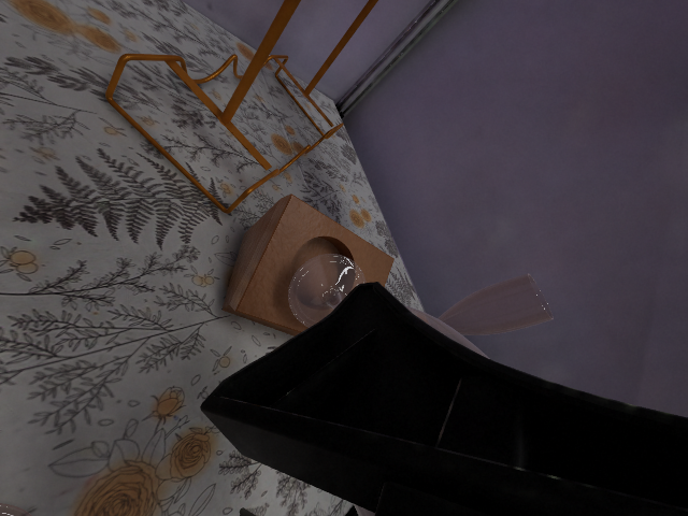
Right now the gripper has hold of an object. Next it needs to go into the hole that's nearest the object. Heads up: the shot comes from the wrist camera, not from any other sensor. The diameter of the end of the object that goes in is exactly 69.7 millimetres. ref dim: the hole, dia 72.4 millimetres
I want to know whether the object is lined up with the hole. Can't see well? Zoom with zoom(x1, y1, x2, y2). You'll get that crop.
zoom(220, 180, 420, 380)
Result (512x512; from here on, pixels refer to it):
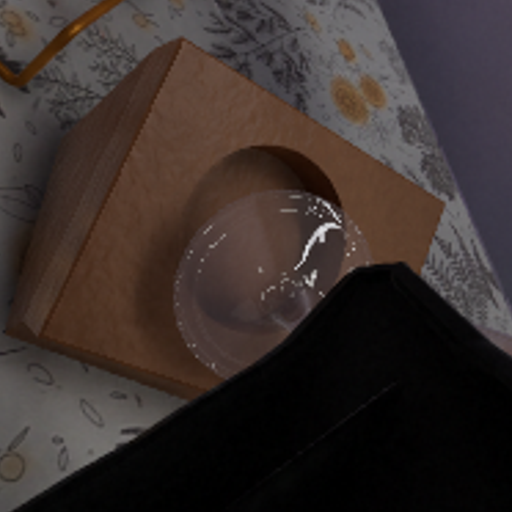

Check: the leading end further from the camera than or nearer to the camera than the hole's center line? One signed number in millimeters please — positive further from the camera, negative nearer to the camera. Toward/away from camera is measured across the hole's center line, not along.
-6.7

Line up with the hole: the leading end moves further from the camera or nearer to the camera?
Further
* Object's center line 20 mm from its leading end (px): (292, 310)
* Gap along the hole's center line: 26.5 mm
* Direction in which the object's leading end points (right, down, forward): [-0.29, -0.21, 0.93]

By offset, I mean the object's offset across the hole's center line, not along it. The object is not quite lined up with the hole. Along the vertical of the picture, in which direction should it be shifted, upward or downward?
Upward
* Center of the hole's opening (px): (268, 239)
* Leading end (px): (277, 289)

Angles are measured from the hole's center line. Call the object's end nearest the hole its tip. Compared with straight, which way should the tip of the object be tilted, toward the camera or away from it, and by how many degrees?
Toward the camera, 12.0°

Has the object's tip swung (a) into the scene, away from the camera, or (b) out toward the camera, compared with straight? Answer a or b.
a
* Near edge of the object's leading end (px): (178, 262)

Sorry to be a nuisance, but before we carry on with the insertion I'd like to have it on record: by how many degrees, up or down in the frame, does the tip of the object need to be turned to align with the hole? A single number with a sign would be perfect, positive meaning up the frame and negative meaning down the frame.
-13.6°

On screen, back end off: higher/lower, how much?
Lower, 13.6°
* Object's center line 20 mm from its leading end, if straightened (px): (307, 298)
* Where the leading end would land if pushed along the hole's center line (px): (242, 279)
